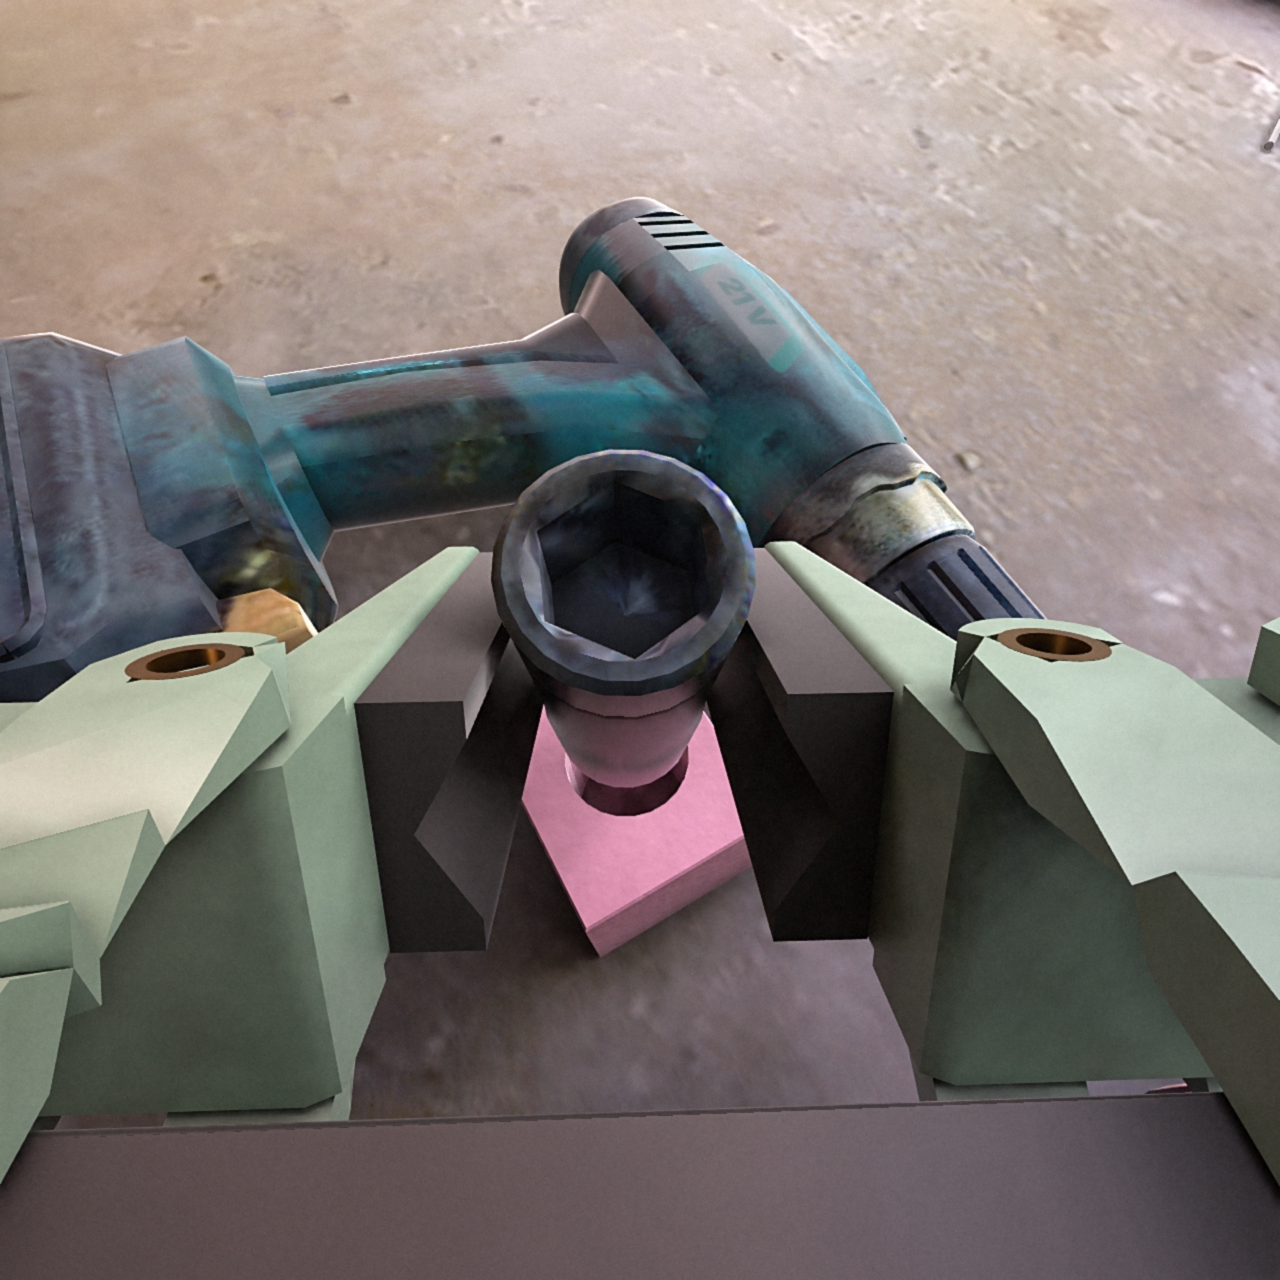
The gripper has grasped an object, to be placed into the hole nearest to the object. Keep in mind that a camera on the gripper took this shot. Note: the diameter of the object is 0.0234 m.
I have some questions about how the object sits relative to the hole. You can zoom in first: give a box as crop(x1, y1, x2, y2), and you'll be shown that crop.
crop(210, 230, 910, 930)
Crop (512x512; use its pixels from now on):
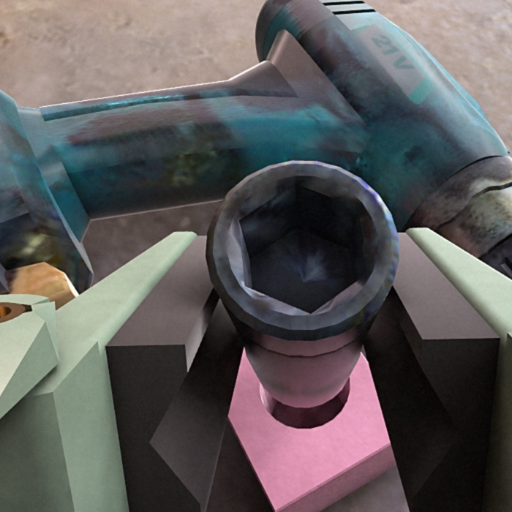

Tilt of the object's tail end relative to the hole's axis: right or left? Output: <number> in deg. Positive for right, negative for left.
1

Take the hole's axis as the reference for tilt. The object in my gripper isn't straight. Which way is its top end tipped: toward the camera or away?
Toward the camera.
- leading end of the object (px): [303, 359]
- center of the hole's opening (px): [304, 384]
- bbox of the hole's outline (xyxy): [259, 343, 350, 428]
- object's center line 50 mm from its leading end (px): [303, 303]
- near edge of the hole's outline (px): [310, 428]
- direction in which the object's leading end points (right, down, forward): [-0.02, 0.28, 0.96]
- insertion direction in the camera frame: [0.03, 0.49, 0.87]
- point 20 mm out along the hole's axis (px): [301, 354]
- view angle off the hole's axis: 21°
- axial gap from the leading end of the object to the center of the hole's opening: 16.6 mm
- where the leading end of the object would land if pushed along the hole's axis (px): [306, 384]
